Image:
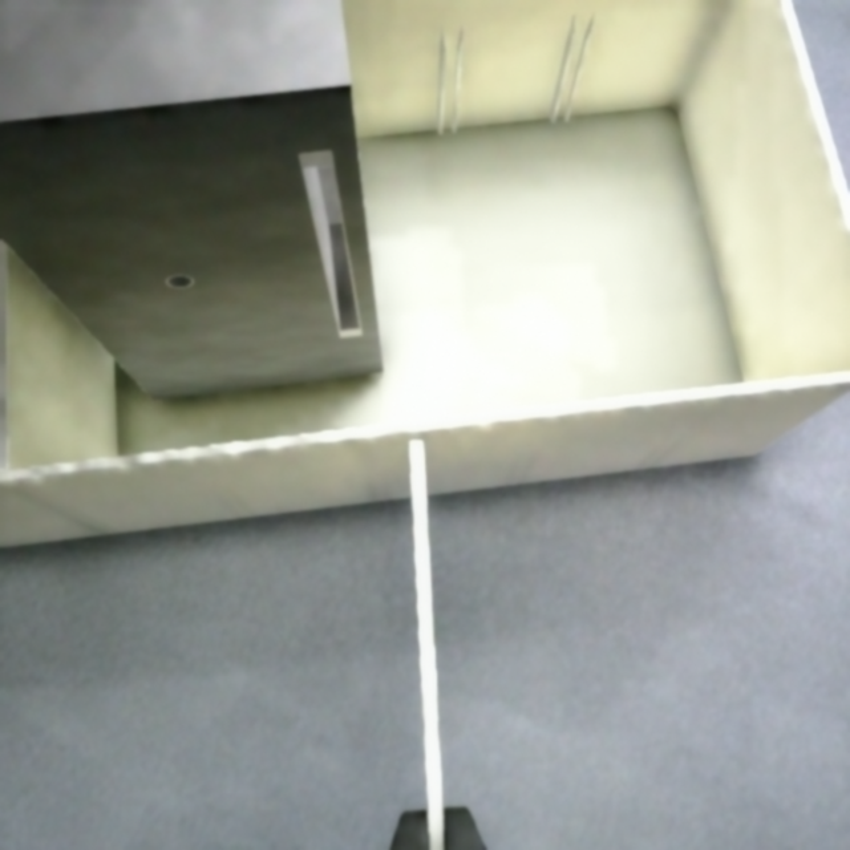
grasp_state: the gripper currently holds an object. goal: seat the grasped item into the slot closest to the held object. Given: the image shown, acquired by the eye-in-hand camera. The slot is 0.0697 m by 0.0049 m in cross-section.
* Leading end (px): (418, 472)
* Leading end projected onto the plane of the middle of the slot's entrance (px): (390, 255)
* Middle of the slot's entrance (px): (336, 263)

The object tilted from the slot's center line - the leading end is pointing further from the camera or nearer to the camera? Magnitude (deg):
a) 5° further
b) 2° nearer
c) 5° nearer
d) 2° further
c
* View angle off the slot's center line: 63°
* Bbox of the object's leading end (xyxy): [409, 440, 425, 494]
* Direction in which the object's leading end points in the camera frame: [-0.05, -0.98, 0.20]
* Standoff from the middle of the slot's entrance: 46 mm

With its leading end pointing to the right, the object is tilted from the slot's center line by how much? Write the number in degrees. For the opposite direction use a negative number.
+4
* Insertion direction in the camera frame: [-0.13, -0.95, 0.28]
